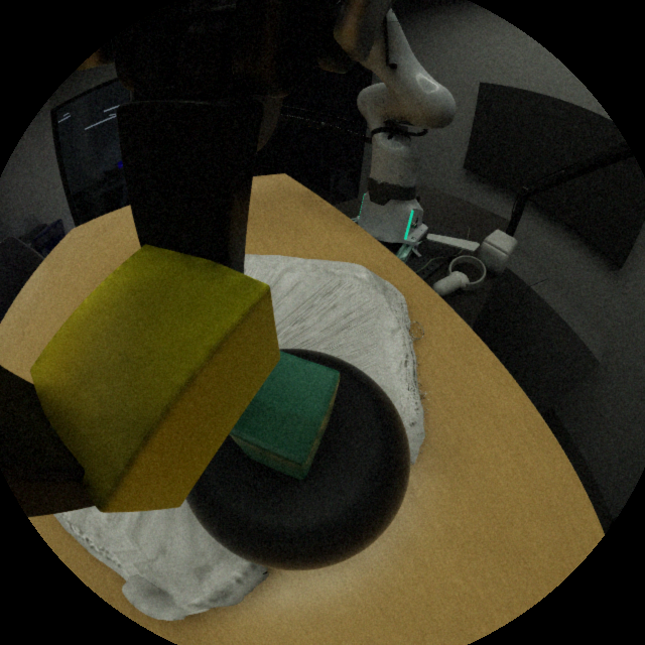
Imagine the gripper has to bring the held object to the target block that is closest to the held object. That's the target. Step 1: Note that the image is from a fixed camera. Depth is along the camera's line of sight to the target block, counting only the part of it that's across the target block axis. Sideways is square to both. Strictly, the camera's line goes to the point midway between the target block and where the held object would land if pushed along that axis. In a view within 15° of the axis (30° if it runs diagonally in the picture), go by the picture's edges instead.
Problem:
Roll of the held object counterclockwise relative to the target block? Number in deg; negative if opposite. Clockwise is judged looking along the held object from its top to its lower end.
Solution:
-7
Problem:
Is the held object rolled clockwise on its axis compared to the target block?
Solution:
yes
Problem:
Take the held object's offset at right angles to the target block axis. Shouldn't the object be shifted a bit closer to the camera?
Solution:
No
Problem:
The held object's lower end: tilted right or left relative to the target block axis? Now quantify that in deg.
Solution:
right, 4°
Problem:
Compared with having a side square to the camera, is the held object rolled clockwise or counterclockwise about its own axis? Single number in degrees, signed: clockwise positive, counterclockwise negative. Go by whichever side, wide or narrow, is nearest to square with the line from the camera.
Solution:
1
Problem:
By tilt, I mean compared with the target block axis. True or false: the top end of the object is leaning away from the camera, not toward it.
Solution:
False
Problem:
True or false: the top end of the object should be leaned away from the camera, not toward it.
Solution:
True
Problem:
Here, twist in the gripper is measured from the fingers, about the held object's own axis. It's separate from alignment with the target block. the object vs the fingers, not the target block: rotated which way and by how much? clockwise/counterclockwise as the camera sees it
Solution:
clockwise, 8°
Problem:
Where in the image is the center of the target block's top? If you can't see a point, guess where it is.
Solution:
(284, 398)
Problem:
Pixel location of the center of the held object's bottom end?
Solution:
(175, 390)
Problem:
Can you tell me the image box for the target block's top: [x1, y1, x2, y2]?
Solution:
[221, 346, 341, 464]
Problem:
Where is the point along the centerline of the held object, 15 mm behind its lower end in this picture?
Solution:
(135, 353)
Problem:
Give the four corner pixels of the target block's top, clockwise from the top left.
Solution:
(272, 346), (341, 369), (302, 464), (221, 427)
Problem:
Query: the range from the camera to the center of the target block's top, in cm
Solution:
8.3 cm
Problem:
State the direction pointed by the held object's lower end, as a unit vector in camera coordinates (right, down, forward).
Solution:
[-0.07, 0.59, 0.81]
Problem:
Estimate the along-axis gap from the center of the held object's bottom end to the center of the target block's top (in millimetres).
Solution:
33.9 mm
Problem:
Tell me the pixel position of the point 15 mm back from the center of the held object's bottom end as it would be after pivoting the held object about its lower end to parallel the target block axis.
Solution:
(140, 341)
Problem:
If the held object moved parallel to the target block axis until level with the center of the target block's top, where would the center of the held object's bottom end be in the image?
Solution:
(222, 442)
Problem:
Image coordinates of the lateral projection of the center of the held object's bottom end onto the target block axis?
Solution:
(275, 330)
